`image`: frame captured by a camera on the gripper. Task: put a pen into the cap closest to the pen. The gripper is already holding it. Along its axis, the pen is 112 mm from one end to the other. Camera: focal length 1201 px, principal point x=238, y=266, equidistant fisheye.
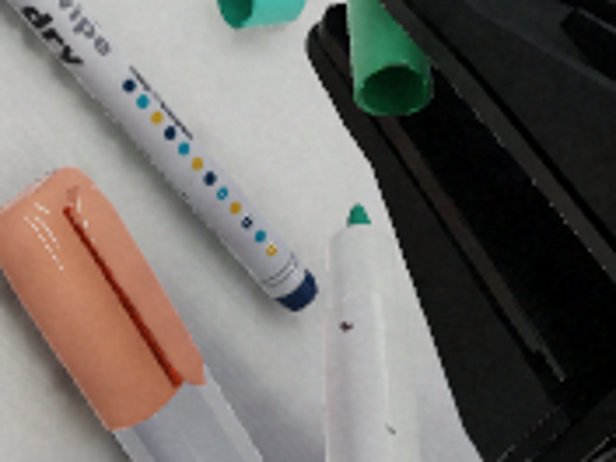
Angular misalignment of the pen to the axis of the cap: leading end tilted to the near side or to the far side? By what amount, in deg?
near side, 5.8°
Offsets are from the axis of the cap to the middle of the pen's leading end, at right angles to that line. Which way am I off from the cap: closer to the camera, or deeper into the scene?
Deeper into the scene.
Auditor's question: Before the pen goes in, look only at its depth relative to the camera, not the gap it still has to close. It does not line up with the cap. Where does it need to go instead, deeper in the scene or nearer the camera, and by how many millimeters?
Nearer the camera, 1.6 mm
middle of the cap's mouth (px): x=394, y=91
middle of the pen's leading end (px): x=357, y=204
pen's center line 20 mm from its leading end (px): x=365, y=327
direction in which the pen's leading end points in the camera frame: [0.00, -0.84, 0.54]
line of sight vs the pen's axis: 54.7°
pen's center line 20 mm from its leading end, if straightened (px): x=365, y=319
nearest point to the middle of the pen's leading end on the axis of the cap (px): x=405, y=192
